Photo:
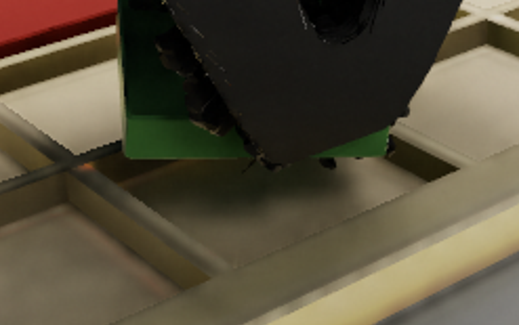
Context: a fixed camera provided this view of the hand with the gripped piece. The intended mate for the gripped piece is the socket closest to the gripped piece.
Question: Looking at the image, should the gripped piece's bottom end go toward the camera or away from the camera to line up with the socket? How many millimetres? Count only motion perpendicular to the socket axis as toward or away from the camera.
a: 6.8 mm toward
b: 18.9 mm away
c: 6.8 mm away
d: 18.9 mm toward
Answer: a
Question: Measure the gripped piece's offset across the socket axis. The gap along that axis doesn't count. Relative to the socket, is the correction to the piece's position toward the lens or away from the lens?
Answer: Toward the lens
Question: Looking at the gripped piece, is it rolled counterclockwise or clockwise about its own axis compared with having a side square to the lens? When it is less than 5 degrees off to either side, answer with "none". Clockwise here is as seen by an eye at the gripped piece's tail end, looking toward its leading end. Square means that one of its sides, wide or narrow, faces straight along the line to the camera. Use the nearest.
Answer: counterclockwise
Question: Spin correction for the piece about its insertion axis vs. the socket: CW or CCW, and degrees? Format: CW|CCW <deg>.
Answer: CCW 27.8
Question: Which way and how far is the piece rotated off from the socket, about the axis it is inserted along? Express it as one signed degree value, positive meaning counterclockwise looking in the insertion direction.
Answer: -27.8°
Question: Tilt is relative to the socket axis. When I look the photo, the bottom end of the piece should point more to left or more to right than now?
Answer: right
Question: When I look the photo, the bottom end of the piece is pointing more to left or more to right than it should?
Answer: left
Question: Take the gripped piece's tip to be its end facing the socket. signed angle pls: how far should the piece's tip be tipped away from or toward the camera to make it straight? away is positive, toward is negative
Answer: -6.1°
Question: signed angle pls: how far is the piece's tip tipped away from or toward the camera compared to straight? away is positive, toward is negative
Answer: +6.1°
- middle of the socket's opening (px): (271, 166)
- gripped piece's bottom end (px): (243, 90)
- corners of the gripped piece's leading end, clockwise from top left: (115, 30), (341, 33), (387, 158), (123, 160)
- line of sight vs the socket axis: 62.2 degrees
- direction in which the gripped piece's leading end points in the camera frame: [-0.11, 0.91, 0.39]
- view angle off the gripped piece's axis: 59.5 degrees
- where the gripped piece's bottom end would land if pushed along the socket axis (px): (246, 138)
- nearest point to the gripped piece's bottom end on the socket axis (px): (267, 117)
